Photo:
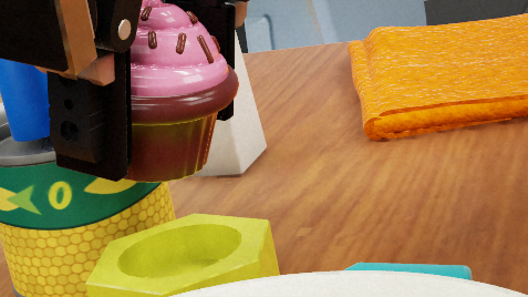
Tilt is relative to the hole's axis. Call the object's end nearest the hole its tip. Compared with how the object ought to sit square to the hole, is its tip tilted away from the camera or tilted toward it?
Away from the camera

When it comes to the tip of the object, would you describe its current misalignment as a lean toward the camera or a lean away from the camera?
Away

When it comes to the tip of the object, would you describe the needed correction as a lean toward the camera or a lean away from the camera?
Toward

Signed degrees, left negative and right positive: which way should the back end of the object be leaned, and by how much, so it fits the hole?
-11°

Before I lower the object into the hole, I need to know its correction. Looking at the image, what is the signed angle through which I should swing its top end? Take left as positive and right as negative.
11°

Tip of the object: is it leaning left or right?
Left.

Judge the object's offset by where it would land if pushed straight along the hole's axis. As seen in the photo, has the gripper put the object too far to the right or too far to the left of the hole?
It has put it too far to the left.

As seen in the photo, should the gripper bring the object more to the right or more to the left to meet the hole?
It should bring it more to the right.
